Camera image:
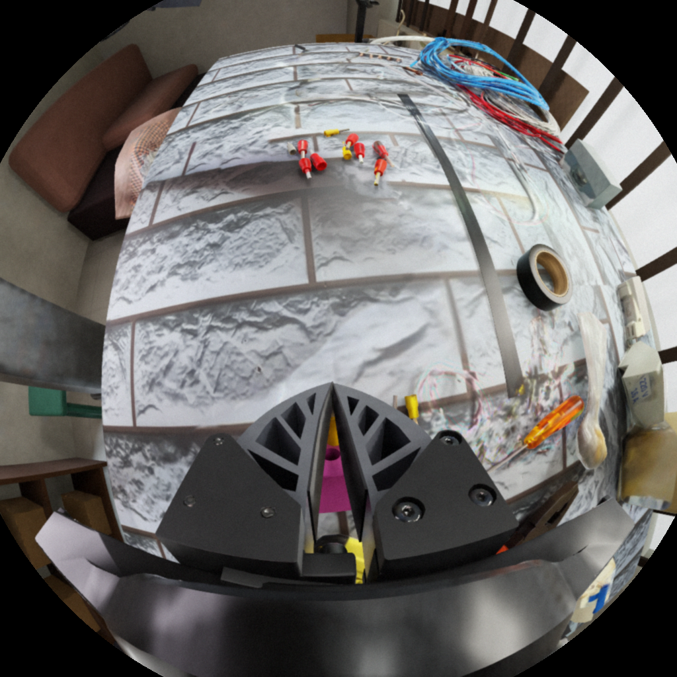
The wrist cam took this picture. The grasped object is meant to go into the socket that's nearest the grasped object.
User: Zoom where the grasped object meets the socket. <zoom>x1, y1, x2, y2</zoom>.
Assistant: <zoom>300, 380, 400, 480</zoom>
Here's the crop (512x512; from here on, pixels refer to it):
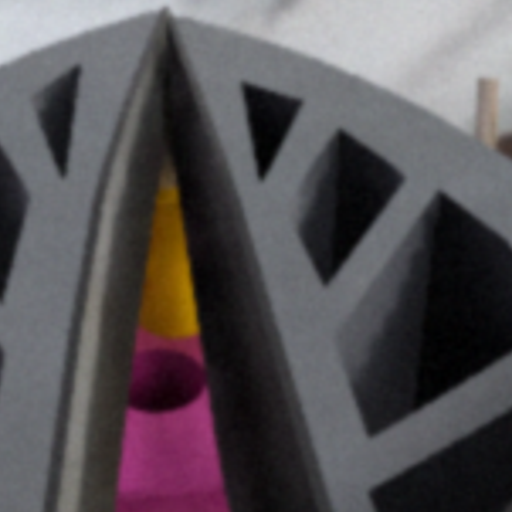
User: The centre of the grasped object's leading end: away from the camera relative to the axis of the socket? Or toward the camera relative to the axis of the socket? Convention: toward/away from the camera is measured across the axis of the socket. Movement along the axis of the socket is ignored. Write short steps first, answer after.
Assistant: Leading end at (175, 313), socket at (157, 380)
Gap along the axis ≈ 0.8 mm
Pushed straight in, it lands at (175, 319)
Its miss has a component of 59.6 px away from the camera
Scale that way ≈ 6.71 px/mm
Offset = 59.6 / 6.71 = 8.9 mm
Final answer: Away
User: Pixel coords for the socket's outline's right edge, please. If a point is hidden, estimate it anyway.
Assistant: (207, 377)
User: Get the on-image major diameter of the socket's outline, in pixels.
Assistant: 98
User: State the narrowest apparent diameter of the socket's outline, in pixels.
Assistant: 63
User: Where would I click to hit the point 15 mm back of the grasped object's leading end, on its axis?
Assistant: (168, 188)
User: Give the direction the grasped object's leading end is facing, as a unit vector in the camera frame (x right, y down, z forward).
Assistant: [0.04, 0.96, 0.29]
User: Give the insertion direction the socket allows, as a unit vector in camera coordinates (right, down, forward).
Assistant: [0.03, 0.96, 0.29]
